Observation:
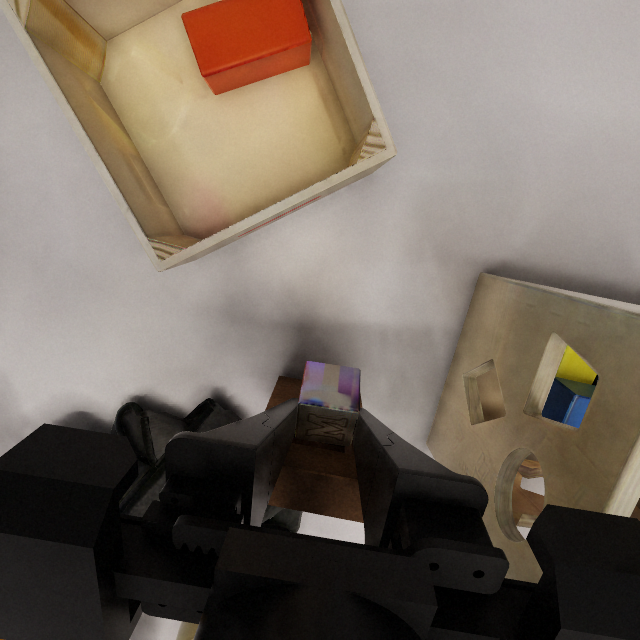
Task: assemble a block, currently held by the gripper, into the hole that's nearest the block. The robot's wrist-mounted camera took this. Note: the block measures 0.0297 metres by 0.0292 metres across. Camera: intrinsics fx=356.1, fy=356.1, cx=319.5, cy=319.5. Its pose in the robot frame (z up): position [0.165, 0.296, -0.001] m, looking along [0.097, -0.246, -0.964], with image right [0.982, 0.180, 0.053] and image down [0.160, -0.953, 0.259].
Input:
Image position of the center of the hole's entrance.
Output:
(322,431)

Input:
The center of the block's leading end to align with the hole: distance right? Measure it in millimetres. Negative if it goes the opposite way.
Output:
-0.2

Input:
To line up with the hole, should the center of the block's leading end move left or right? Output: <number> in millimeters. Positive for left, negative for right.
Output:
0.2

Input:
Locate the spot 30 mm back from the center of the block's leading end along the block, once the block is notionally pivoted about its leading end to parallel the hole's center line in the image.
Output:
(335,370)

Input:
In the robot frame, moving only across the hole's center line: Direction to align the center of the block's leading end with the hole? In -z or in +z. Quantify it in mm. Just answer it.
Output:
-z, 0.1 mm

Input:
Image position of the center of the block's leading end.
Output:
(325,420)

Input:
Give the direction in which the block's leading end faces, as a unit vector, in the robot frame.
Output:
[0.08, -0.91, -0.41]

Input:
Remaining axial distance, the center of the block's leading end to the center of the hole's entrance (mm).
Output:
7.2 mm

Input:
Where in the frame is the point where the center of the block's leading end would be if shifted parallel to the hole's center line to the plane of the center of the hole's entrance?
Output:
(322,431)

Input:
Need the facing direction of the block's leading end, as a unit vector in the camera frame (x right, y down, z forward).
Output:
[-0.10, 0.77, 0.63]

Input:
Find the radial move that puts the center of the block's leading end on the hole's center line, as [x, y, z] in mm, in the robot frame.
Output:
[-0.2, 0.0, -0.1]

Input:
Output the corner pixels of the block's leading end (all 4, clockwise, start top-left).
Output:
(302,395), (352,402), (350,447), (294,439)

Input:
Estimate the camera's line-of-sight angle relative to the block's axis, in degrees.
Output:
36°

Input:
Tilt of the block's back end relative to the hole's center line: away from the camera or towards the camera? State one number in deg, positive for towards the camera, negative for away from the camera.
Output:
25

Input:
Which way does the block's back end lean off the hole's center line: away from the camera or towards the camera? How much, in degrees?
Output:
towards, 25°
